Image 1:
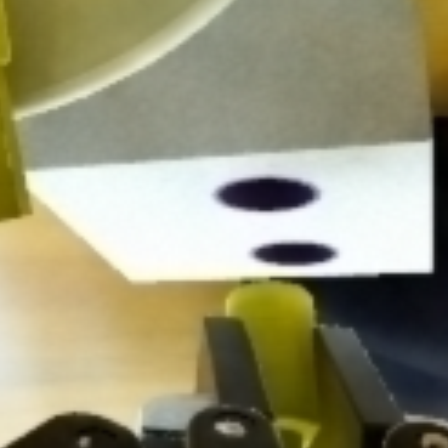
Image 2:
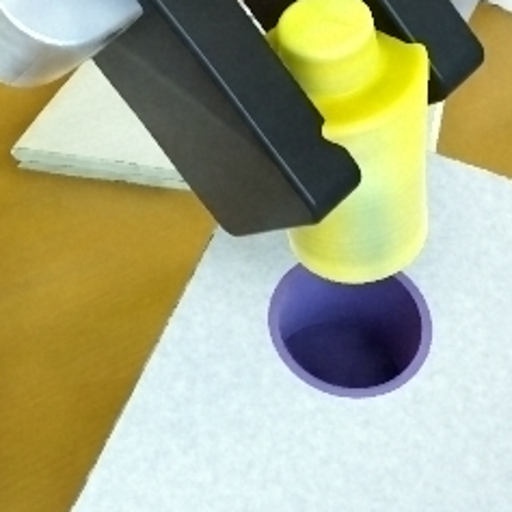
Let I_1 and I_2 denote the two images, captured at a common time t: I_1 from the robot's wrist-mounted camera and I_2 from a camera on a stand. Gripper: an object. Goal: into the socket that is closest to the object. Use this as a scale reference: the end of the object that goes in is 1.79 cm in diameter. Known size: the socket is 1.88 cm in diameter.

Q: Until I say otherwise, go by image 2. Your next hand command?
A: Tilt the object's back end 13° right and 5° to the near side, pivoting on its leading end. Move the object 1.6 mm right and 0.7 mm to the near side. Then guide it straight in.
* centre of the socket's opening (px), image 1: x=266, y=195
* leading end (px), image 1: x=269, y=301
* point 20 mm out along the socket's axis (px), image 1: x=268, y=294
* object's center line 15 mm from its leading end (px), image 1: x=272, y=376
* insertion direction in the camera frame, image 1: [0.05, -0.93, 0.38]
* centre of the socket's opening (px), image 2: x=349, y=321
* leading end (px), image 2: x=357, y=228
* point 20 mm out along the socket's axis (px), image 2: x=367, y=244
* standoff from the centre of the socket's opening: 21.8 mm
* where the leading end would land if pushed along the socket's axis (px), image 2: x=338, y=313
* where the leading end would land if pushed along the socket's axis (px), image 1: x=267, y=192

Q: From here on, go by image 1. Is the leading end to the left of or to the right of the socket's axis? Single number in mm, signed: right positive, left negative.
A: +0.2

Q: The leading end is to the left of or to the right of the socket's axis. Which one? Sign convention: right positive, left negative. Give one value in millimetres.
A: +0.2
